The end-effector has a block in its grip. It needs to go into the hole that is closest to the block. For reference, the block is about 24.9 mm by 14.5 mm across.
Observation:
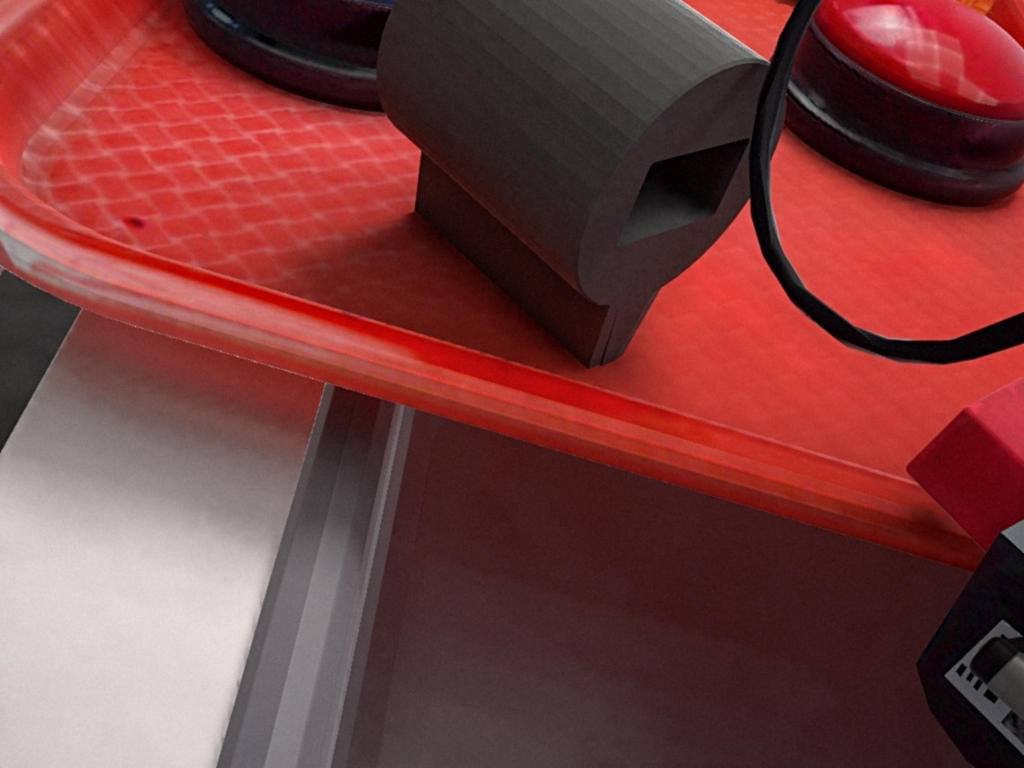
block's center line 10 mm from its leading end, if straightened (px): (1017, 463)
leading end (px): (964, 420)

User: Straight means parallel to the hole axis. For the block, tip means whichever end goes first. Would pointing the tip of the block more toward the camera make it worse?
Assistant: Yes

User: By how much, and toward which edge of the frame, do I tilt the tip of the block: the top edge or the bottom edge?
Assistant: 6° toward the bottom edge

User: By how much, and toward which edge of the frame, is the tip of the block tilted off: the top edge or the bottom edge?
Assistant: 6° toward the top edge
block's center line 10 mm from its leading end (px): (1013, 468)
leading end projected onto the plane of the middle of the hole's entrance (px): (688, 199)
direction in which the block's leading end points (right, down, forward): [-0.61, -0.71, 0.35]

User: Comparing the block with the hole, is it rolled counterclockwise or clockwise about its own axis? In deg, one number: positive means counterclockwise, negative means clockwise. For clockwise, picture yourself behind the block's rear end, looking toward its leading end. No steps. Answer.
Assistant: -9
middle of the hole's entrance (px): (685, 191)
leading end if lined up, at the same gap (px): (964, 414)

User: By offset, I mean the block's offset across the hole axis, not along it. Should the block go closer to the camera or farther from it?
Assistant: Closer

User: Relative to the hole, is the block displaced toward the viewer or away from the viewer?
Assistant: Away from the viewer
